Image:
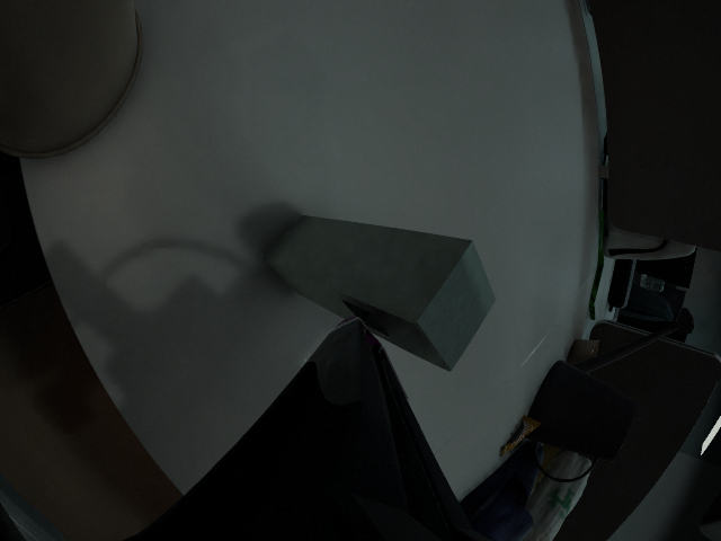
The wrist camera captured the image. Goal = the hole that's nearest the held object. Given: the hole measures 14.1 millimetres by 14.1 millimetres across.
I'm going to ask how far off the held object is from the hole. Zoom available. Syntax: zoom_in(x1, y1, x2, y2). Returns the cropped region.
zoom_in(310, 290, 430, 410)
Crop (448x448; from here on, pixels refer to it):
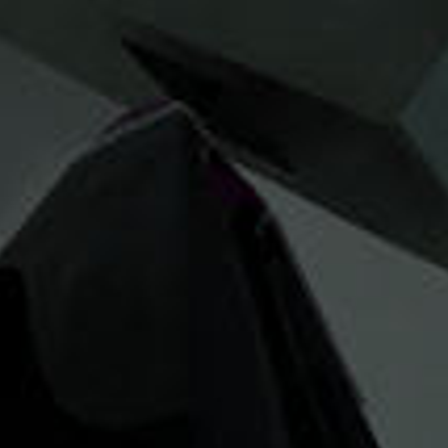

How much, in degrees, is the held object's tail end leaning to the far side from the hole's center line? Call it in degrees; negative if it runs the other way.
11

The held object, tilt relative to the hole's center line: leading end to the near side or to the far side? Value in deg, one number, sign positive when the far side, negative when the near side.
-11

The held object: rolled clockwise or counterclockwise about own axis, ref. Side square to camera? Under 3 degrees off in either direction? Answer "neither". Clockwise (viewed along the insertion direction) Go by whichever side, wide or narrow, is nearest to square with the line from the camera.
clockwise

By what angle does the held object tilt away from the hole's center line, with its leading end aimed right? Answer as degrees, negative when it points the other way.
9

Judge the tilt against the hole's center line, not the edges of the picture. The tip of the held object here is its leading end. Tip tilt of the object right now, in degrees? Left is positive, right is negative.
-9°

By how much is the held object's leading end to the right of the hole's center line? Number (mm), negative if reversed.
3.1

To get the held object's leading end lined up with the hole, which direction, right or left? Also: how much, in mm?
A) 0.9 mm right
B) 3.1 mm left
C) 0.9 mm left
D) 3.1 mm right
B

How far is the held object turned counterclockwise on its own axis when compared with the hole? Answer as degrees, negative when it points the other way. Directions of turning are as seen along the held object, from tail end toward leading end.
20

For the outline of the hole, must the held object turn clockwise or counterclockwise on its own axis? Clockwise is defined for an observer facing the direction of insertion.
clockwise
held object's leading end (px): (219, 150)
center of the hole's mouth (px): (206, 105)
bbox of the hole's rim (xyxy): [111, 32, 301, 178]
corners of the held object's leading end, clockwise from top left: (156, 83), (242, 175), (285, 222), (191, 122)
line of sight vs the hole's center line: 78 degrees
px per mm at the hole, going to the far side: 2.5
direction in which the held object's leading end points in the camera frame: [0.74, -0.67, 0.10]
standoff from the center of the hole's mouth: 2.4 mm
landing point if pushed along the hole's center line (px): (236, 128)
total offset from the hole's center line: 3.1 mm
